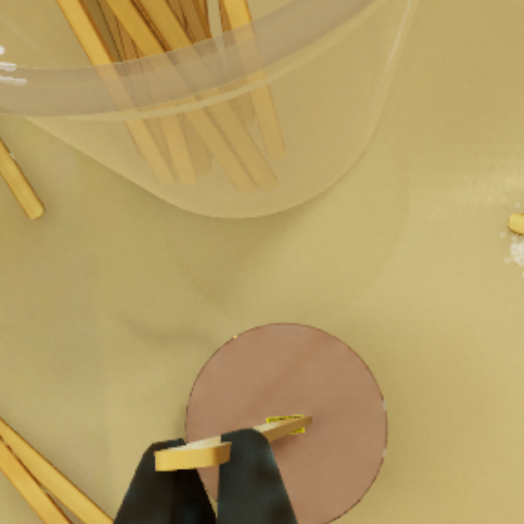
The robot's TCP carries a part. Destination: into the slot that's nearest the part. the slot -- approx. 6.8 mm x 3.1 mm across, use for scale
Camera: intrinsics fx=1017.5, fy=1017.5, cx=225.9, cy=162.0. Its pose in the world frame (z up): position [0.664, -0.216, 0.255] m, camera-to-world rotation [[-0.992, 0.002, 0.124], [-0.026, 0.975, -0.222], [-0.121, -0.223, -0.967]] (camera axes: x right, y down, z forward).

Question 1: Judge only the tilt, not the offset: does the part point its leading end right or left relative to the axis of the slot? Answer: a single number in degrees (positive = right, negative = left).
1
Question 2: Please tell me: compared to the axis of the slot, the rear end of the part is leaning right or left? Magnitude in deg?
1 degree left
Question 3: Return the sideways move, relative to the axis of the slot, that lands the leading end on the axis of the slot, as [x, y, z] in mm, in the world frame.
[3.1, 1.1, 0.0]
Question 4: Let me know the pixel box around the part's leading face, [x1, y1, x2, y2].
[288, 415, 312, 424]
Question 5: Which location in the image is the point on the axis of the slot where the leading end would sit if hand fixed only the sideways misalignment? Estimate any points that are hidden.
(284, 425)
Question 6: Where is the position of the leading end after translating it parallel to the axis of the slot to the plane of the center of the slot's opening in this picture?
(300, 420)
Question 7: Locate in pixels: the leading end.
(300, 420)
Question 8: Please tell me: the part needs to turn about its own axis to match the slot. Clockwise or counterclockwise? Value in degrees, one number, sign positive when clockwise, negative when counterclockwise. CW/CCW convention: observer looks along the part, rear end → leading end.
1
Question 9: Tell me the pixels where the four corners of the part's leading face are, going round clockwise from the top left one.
(288, 418), (311, 415), (312, 422), (289, 424)
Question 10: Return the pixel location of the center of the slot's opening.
(285, 425)
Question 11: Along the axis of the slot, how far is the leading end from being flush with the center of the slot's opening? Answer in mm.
Hard to tell from nearly end-on: probably 0 to 20 mm. A side view would help.
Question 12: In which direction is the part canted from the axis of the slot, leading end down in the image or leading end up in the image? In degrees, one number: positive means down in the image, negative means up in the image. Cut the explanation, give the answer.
0
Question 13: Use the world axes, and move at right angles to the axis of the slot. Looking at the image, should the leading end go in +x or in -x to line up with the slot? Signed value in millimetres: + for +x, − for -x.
3
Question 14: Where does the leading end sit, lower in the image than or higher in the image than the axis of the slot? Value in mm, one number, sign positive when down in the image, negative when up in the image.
-1
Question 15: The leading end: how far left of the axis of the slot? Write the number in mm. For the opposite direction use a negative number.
-3
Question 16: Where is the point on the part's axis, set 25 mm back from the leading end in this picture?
(291, 423)
